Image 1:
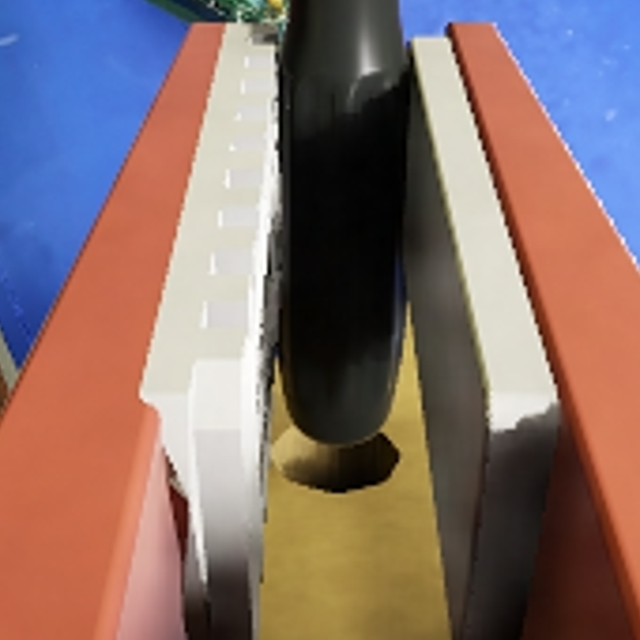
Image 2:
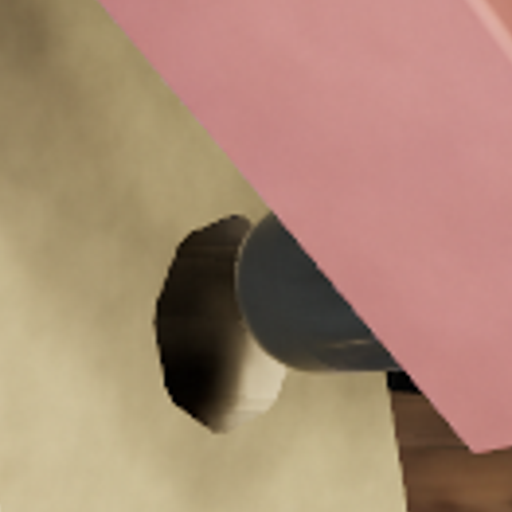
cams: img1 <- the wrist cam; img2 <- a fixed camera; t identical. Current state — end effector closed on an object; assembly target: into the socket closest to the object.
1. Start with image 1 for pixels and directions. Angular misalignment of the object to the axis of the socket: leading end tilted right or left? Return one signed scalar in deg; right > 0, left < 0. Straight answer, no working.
1
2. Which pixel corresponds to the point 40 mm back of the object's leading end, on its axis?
(344, 14)
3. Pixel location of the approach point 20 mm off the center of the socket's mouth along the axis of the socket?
(341, 264)
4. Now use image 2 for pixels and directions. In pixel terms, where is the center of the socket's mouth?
(228, 323)
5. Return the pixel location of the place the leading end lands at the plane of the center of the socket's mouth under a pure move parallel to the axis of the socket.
(210, 291)
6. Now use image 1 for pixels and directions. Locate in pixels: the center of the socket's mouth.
(335, 453)
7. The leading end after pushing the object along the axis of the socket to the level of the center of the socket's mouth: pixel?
(336, 468)
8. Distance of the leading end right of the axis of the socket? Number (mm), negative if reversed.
0.2
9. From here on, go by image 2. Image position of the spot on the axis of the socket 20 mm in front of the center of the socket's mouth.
(509, 337)
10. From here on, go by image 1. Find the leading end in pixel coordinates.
(338, 418)
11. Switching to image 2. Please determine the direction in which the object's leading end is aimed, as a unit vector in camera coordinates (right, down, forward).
[-0.79, 0.18, 0.59]
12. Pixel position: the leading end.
(283, 294)
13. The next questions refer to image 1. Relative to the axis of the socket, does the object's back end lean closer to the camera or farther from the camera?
Closer
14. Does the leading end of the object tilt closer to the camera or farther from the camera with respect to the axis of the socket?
Farther
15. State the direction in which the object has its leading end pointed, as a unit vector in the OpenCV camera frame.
[0.00, 0.87, 0.49]
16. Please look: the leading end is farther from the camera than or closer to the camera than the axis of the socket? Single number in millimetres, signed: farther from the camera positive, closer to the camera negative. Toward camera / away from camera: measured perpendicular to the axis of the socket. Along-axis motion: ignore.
-2.6
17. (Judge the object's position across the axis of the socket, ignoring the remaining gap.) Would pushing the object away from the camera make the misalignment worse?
No
